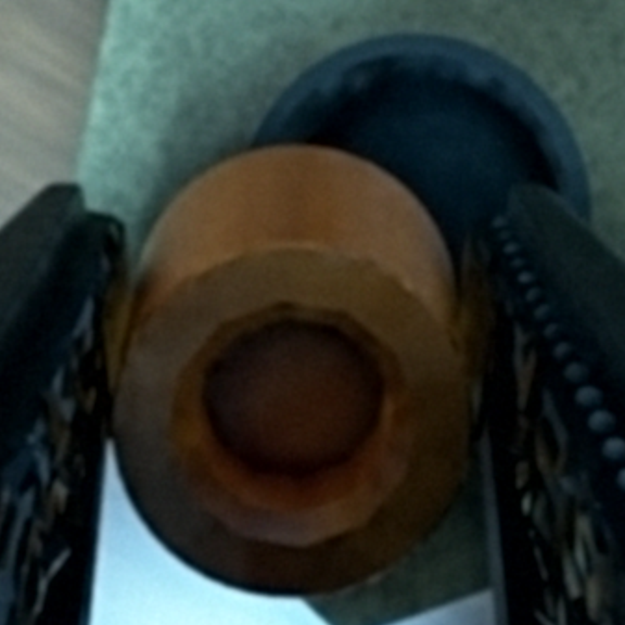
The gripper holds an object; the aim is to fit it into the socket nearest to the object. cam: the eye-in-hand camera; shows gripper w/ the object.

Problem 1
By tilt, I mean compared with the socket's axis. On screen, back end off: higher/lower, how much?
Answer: Lower, 14°

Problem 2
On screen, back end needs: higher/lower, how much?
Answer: Higher, 14°

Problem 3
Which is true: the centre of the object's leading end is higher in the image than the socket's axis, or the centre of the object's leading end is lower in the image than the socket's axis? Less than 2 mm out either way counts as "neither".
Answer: lower

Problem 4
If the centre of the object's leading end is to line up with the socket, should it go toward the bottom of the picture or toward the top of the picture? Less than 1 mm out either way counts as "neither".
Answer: up

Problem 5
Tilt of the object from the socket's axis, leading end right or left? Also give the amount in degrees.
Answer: 9° left

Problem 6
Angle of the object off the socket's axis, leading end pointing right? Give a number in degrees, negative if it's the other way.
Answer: -9
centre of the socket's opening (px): x=410, y=206
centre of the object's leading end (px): x=295, y=304
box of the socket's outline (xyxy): [259, 53, 569, 367]
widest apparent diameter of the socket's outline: 316 px
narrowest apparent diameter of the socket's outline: 310 px
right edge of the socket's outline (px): x=569, y=205
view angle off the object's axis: 16°
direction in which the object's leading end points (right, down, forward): [-0.03, -0.04, 1.00]
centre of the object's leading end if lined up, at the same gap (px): x=405, y=203
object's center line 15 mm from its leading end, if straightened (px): x=263, y=312
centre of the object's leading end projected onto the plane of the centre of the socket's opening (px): x=307, y=301
